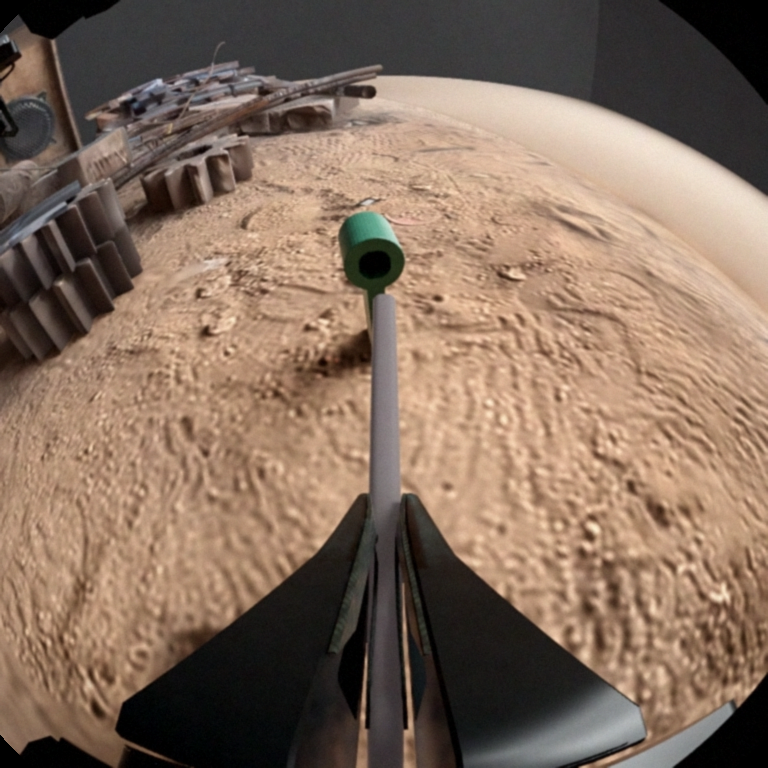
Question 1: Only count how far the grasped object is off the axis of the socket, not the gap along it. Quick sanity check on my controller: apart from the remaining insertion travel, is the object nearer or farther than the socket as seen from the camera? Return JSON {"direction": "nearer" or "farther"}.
{"direction": "farther"}

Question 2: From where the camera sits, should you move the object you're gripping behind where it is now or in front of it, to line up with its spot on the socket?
In front

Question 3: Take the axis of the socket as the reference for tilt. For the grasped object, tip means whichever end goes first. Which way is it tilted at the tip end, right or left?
right

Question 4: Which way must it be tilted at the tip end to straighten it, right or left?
left

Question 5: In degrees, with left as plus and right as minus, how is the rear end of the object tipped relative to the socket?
+12°

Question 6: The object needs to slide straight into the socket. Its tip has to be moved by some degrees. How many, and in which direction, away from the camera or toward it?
3 degrees, away from the camera.

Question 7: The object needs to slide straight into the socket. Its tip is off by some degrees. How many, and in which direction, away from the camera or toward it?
3 degrees, toward the camera.

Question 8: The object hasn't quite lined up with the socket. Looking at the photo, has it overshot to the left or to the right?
It has overshot to the left.

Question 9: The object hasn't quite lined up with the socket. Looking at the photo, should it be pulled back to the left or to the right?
It should be pulled back to the right.
